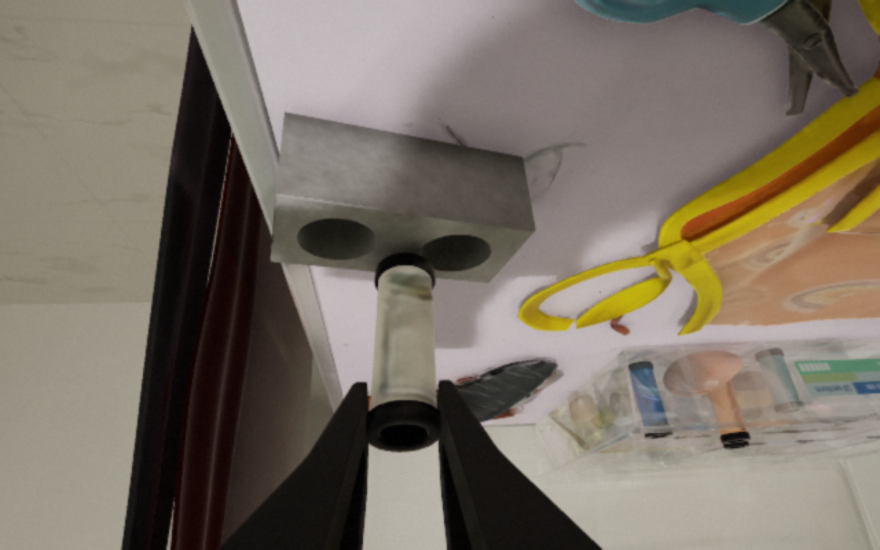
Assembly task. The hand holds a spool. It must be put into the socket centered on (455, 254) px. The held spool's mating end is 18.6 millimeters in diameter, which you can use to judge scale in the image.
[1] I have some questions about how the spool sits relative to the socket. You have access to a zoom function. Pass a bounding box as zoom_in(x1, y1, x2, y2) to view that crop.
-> zoom_in(210, 190, 550, 530)
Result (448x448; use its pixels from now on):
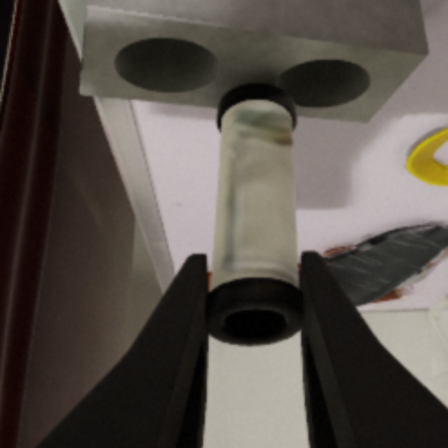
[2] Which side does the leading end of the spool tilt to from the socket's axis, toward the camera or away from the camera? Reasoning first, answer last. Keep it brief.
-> If it were straight, the spool would be seen about 62° from end-on
It's seen about 46° from end-on
Its back end leans 62 - 46 = 16° toward the camera, so its leading end points away from the camera
Answer: Away
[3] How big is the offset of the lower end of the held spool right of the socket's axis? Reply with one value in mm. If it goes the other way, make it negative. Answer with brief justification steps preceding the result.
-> Leading end at [256, 109], socket at [322, 85]
Gap along the axis ≈ 3.9 mm
Pushed straight in, it lands at [256, 95]
Its miss has a component of 66.8 px left
Scale that way ≈ 4.22 px/mm
Offset = 66.8 / 4.22 = 15.8 mm
Answer: -15.8
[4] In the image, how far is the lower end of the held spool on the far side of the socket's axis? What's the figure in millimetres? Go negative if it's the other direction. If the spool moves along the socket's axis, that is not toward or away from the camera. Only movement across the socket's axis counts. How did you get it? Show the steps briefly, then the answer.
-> Leading end at [256, 109], socket at [322, 85]
Gap along the axis ≈ 3.9 mm
Pushed straight in, it lands at [256, 95]
Its miss has a component of 5.9 px away from the camera
Scale that way ≈ 2.1 px/mm
Offset = 5.9 / 2.1 = 2.8 mm
Answer: 2.8
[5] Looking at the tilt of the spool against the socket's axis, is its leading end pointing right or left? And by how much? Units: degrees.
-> Left, 1°
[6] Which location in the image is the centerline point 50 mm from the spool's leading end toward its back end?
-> [262, 306]
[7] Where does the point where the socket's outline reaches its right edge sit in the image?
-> [370, 82]
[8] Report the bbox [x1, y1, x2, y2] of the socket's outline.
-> [275, 59, 370, 107]
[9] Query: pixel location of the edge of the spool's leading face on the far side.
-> [259, 135]
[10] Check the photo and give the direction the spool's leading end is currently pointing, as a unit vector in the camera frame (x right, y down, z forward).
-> [-0.07, -0.73, 0.68]
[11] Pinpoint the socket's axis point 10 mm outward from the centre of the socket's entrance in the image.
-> [326, 122]
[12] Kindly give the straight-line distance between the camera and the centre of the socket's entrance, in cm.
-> 15.5 cm
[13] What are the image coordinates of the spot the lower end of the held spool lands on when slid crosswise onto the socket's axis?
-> [323, 99]
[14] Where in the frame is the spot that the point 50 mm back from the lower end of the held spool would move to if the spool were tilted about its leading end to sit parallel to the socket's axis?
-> [264, 329]
